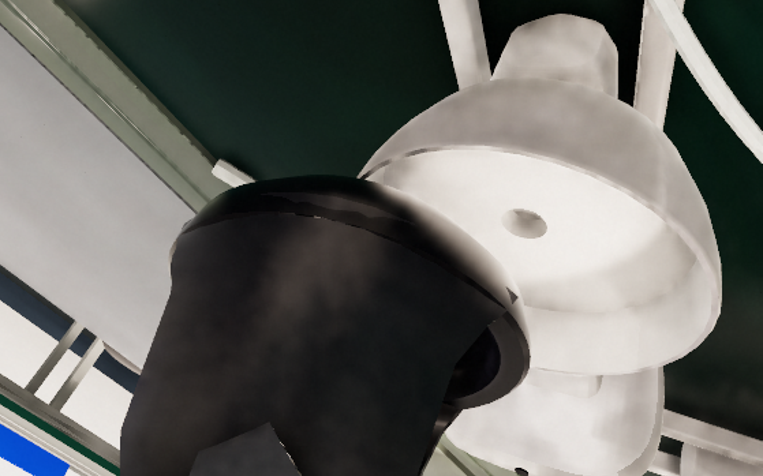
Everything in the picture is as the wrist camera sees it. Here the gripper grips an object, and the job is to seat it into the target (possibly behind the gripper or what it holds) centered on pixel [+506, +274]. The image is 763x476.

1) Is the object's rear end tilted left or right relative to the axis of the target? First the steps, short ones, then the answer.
Leading end at (360, 260)
50 mm back along its center line: (297, 458)
If it were straight, that would be at (270, 447)
The difference has a component of 29.0 px right
At about 4.82 px/mm, that's 29.0 / 4.82 = 6.0 mm
Its rear end leans asin(6.0 / 50) = 7° that way, so its leading end points left
Answer: right
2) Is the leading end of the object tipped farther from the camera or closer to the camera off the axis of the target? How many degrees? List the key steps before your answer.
If it were straight, the object would be seen about 60° from end-on
It's seen about 58° from end-on
Its rear end leans 60 - 58 = 2° closer to the camera, so its leading end points farther from the camera
Answer: farther, 2°
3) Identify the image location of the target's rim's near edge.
(573, 164)
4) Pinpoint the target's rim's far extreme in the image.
(465, 343)
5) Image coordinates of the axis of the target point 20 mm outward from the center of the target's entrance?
(485, 343)
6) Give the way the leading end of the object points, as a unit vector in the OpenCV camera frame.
[0.29, -0.76, 0.58]
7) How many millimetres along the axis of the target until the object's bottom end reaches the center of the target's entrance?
11.4 mm
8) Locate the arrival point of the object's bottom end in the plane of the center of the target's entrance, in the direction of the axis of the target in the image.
(376, 227)
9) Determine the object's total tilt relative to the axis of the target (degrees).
7°
